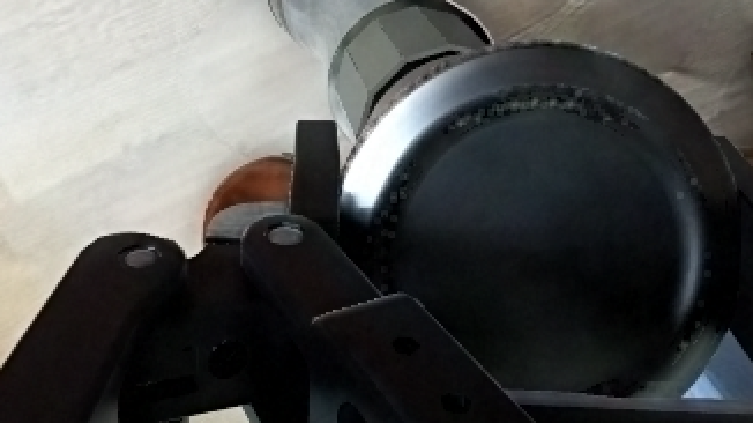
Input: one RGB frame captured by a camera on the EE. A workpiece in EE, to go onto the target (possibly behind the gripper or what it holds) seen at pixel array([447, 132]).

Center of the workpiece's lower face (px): (468, 165)
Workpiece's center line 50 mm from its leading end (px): (524, 234)
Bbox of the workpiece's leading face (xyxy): [356, 53, 580, 277]
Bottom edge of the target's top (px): (444, 216)
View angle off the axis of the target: 27°
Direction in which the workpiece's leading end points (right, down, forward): [0.01, -0.03, 1.00]
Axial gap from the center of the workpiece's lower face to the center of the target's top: 17.2 mm
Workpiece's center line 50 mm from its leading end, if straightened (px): (553, 293)
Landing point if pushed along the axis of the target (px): (448, 135)
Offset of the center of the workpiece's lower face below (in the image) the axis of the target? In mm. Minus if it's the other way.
+0.7
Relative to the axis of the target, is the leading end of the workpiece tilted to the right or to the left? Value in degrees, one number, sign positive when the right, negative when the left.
+6
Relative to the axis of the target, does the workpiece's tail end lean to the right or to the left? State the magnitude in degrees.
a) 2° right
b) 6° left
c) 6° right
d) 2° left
b
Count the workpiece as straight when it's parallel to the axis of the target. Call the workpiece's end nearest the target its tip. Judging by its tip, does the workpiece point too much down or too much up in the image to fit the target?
down
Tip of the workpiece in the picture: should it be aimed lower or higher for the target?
higher
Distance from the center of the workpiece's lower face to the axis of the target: 0.7 mm
